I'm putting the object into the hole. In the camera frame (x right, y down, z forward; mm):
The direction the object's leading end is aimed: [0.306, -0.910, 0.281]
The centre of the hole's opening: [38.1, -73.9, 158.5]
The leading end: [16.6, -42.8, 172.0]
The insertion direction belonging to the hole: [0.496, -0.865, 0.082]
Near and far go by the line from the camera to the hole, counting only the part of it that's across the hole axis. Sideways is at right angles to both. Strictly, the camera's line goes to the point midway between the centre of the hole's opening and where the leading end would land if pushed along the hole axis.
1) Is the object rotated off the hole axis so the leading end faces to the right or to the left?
Left
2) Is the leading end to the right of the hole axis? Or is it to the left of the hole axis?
Left
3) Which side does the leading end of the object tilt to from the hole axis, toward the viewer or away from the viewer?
Away
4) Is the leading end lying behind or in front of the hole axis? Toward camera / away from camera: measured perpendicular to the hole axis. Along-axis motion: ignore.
Behind
